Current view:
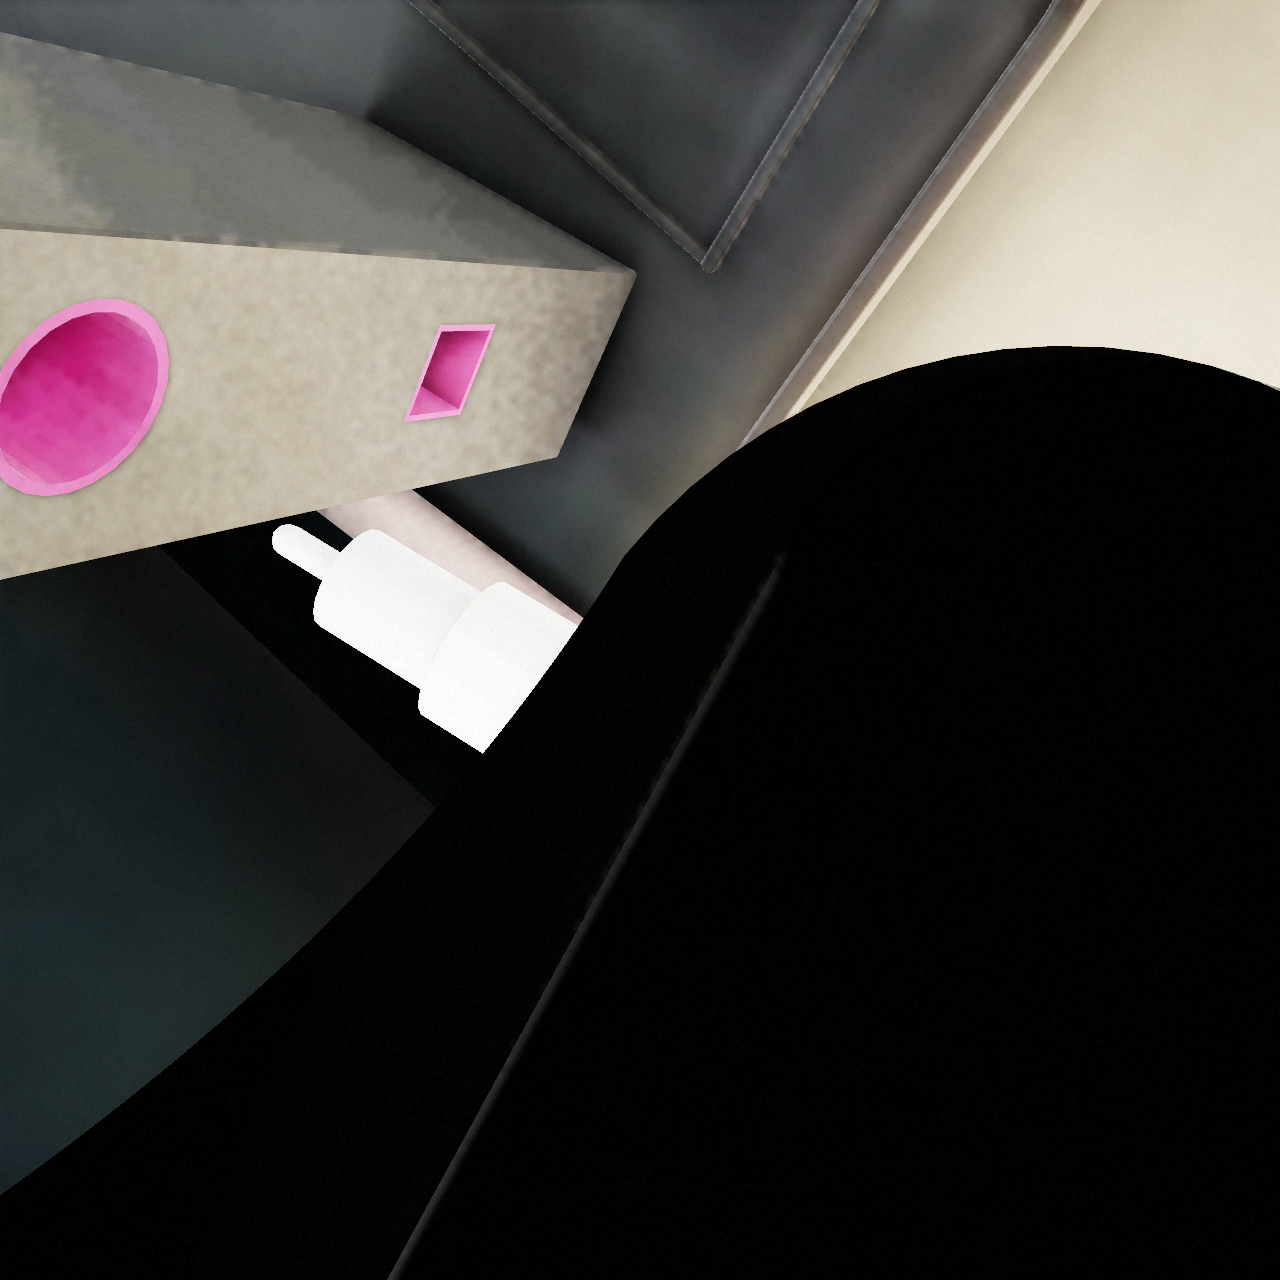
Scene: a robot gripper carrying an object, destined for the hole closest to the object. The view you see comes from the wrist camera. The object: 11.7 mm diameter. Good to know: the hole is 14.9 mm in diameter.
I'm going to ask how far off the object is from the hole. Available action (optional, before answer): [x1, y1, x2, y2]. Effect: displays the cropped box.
[0, 130, 660, 790]
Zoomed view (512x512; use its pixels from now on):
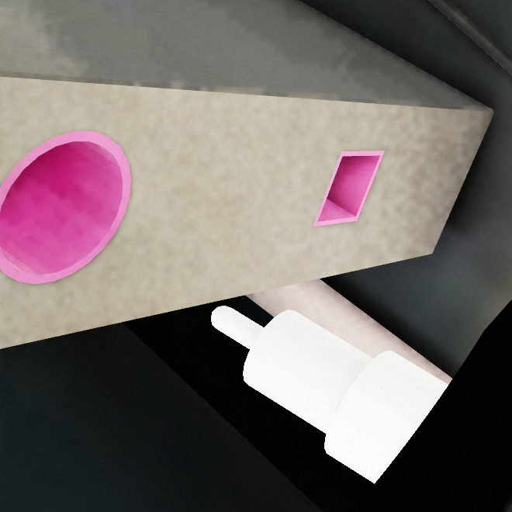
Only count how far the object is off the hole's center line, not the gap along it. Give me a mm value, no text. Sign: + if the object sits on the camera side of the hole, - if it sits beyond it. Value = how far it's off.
-4.4
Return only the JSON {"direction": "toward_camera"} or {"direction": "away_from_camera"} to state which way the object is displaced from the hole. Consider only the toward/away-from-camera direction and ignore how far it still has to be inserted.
{"direction": "away_from_camera"}
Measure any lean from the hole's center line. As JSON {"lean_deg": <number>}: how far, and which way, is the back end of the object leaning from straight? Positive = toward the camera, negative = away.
{"lean_deg": -3.8}
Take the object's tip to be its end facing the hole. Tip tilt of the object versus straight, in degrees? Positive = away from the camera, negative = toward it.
-3.8°
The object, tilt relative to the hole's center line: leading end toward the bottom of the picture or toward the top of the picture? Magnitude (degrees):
2.6 deg down
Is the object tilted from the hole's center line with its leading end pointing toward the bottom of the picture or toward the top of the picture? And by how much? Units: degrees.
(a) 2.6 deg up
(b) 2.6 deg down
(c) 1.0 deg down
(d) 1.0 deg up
b
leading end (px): [213, 312]
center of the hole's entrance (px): [63, 209]
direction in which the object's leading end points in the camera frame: [-0.85, -0.51, 0.16]
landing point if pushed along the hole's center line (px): [88, 226]
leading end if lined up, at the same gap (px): [194, 298]
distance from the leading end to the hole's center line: 4.4 mm
